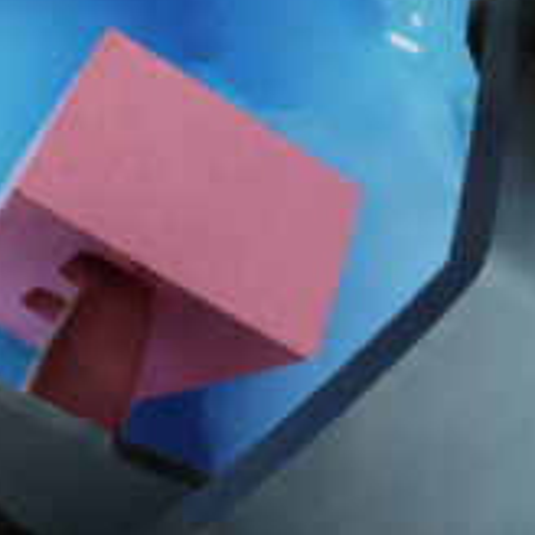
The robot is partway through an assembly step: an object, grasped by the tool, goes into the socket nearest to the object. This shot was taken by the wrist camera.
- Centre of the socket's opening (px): (112, 285)
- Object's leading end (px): (113, 305)
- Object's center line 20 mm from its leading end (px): (78, 390)
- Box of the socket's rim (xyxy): [53, 246, 178, 319]
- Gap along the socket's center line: 3.0 mm
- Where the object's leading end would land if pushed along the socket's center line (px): (118, 293)
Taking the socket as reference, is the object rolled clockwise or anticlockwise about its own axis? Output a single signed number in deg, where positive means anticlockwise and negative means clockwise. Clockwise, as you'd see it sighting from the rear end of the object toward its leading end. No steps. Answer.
3.7
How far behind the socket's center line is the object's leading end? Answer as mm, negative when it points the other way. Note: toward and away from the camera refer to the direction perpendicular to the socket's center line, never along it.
2.5
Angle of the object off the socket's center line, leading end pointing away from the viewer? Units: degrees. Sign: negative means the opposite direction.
0.0
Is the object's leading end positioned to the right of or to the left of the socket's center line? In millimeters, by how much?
Right, 1.8 mm
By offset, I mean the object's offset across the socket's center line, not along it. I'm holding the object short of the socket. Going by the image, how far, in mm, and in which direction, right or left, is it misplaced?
1.8 mm, right
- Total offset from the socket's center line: 3.1 mm
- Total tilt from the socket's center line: 2.8 deg
